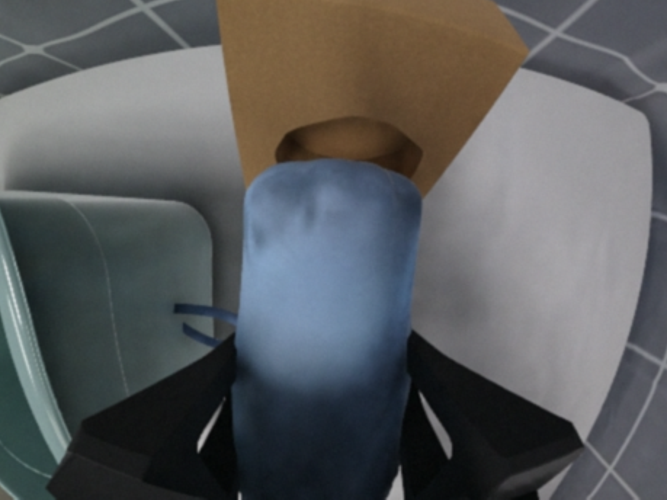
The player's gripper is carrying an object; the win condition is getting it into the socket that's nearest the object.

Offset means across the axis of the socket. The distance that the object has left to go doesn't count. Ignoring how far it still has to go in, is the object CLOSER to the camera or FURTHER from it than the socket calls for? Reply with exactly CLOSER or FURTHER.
CLOSER
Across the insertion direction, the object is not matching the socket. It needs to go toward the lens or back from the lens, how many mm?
Back from the lens, 15.3 mm.
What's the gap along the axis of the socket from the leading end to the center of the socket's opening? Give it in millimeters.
14.6 mm
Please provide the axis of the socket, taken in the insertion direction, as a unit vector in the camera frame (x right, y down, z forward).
[0.06, -0.90, 0.43]
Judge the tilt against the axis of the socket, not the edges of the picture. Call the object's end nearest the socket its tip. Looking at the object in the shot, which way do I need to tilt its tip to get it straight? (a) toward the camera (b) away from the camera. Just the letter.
b
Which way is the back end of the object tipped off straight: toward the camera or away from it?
The back end is tipped away from the camera.
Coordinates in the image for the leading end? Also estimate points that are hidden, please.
(333, 172)
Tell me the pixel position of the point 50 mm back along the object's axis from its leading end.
(326, 328)
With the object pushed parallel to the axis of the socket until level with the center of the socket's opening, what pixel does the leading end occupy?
(335, 137)
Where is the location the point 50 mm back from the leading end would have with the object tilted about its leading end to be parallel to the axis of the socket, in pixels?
(323, 332)
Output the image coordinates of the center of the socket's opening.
(348, 164)
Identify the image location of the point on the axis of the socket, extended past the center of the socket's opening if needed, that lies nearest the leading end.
(347, 196)
